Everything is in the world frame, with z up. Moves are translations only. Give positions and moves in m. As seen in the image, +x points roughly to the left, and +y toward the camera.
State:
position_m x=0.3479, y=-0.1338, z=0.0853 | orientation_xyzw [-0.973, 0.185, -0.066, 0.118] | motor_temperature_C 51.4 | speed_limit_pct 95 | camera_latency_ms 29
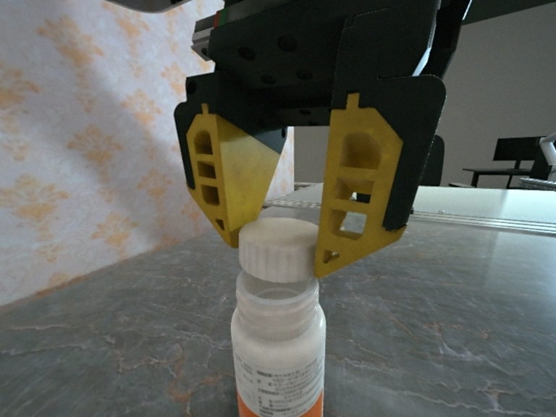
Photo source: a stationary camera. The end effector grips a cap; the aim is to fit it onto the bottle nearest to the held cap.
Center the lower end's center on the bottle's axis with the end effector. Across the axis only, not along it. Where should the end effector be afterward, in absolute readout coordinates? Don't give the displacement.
x=0.3487, y=-0.1214, z=0.0853
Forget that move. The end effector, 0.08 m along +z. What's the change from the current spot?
x=0.0000, y=0.0000, z=0.0800
